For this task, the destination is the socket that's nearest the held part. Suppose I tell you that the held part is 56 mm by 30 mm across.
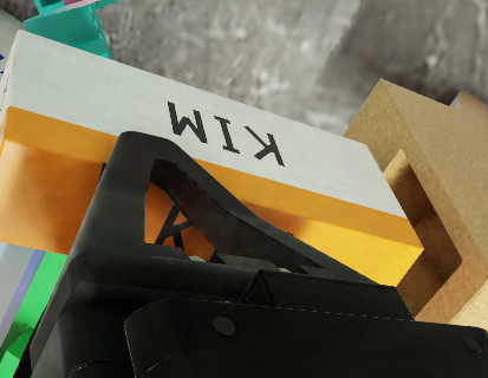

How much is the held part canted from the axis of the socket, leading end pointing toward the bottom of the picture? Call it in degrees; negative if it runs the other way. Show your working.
Leading end at (370, 225)
50 mm back along its center line: (237, 189)
If it were straight, that would be at (238, 187)
The difference has a component of 2.2 px toward the bottom of the picture
At about 3.3 px/mm, that's 2.2 / 3.3 = 0.7 mm
Its tail end leans asin(0.7 / 50) = 1° that way, so its leading end points toward the top of the picture
Answer: -1
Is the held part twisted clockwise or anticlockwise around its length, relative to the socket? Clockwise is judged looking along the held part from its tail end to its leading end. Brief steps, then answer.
Across its leading end, its midline runs from (348, 257) to (394, 191)
Matched to the socket, that would run from (348, 256) to (394, 193)
So it's rolled about 2° anticlockwise
Answer: anticlockwise
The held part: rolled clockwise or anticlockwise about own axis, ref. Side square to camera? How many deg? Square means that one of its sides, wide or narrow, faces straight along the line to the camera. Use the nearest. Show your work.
Across its leading end, its midline runs from (348, 257) to (394, 191)
Square to the camera, that would run from (359, 268) to (382, 182)
So it's rolled about 32° clockwise
Answer: clockwise, 32°
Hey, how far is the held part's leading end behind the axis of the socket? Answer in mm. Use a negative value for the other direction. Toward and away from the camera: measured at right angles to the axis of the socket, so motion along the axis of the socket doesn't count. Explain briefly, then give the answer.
Leading end at (370, 225), socket at (402, 233)
Gap along the axis ≈ 12.3 mm
Pushed straight in, it lands at (399, 233)
Its miss has a component of 3.2 px away from the viewer
Scale that way ≈ 1.76 px/mm
Offset = 3.2 / 1.76 = 1.8 mm
Answer: 1.8
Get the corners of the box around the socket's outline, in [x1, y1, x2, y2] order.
[355, 148, 463, 329]
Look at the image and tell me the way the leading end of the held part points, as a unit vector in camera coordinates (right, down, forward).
[0.85, 0.24, 0.46]
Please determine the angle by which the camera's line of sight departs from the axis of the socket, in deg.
53°
